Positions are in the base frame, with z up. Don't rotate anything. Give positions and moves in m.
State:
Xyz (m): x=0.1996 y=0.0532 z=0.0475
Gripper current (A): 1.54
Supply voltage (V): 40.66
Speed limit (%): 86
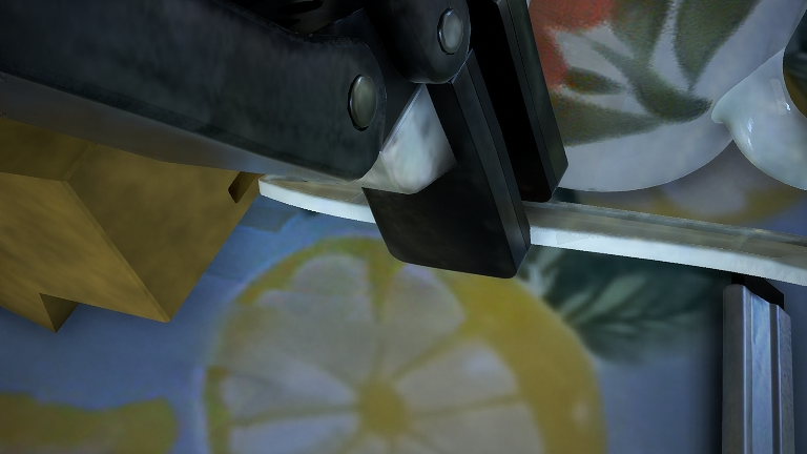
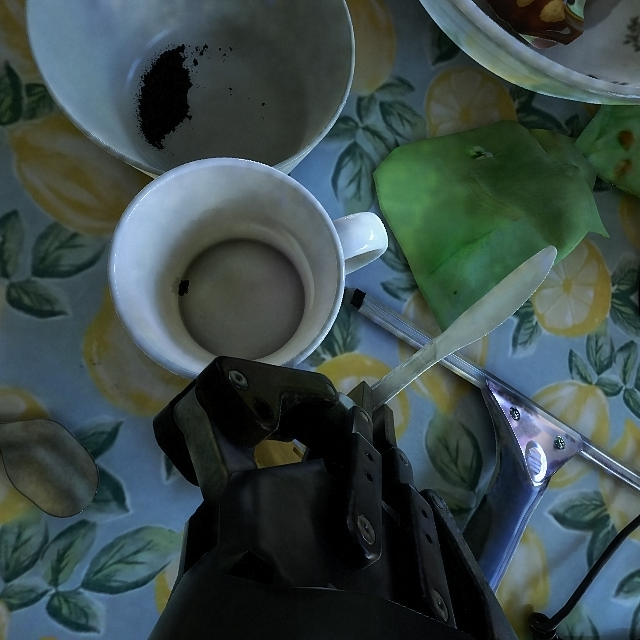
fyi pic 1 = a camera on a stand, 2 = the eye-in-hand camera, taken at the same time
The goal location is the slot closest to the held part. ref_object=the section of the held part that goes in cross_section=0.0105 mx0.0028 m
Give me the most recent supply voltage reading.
40.66 V

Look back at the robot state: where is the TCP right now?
x=0.1996 y=0.0532 z=0.0475
